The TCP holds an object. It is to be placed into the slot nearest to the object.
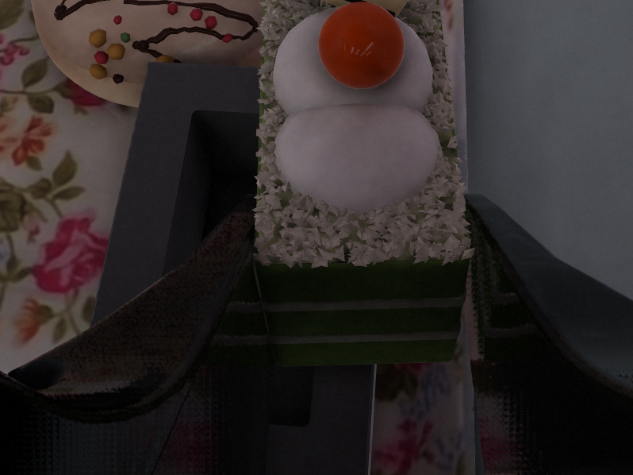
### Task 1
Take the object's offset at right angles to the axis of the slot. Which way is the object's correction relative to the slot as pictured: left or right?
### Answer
Left
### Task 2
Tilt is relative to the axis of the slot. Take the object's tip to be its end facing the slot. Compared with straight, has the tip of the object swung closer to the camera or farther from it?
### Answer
closer
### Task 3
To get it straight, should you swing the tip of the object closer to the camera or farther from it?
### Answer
farther
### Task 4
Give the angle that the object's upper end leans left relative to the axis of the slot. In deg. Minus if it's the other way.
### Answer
-1
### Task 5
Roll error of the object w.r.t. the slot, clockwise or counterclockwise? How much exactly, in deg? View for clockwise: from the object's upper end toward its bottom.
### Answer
6° counterclockwise
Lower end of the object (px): (358,199)
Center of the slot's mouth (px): (245,253)
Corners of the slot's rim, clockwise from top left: (192,109), (337,117), (308,426), (135,415)
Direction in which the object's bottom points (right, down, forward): [0.00, 0.57, 0.82]
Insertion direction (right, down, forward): [0.00, 0.49, 0.87]
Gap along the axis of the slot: 21 mm
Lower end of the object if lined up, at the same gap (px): (231,202)
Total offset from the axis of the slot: 22 mm
